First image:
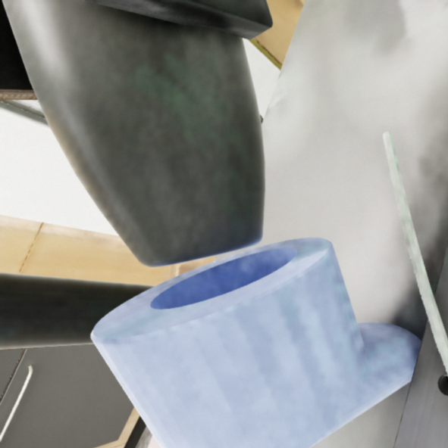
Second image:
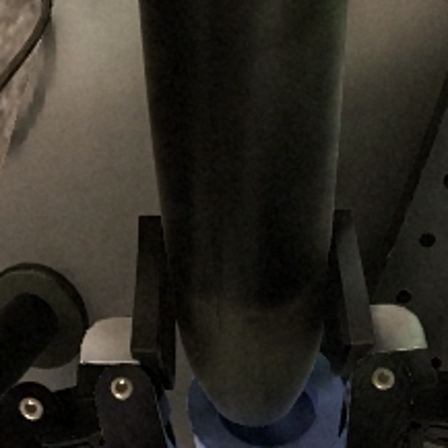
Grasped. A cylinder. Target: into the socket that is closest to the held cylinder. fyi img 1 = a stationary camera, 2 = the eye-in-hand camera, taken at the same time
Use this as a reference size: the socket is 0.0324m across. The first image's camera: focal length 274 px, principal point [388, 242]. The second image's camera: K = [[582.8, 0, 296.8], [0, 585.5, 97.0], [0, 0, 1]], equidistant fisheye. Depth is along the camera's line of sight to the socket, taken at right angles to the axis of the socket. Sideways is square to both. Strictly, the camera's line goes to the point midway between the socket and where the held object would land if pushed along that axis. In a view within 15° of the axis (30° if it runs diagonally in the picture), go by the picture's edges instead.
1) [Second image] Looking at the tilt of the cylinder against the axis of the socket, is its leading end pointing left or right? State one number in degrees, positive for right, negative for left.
+1
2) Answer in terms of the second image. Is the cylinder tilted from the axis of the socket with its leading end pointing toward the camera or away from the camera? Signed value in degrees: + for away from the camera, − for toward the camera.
-9
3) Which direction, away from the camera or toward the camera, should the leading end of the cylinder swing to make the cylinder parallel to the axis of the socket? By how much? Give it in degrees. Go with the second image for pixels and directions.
Away, 9 degrees
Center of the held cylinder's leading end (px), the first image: [209, 255]
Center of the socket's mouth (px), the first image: [231, 272]
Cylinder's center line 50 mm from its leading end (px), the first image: [147, 38]
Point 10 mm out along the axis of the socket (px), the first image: [214, 234]
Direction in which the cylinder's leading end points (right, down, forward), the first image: [0.19, 0.97, 0.13]
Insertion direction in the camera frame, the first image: [0.24, 0.93, 0.28]
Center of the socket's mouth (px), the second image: [267, 400]
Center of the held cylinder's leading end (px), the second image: [254, 395]
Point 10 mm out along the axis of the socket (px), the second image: [267, 387]
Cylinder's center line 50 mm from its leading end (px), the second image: [249, 283]
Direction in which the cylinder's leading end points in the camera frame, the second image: [-0.03, 0.89, 0.45]
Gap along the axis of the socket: 5.4 mm
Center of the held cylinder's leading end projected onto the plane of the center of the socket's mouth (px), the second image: [254, 402]
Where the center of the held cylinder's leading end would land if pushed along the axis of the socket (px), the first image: [218, 274]
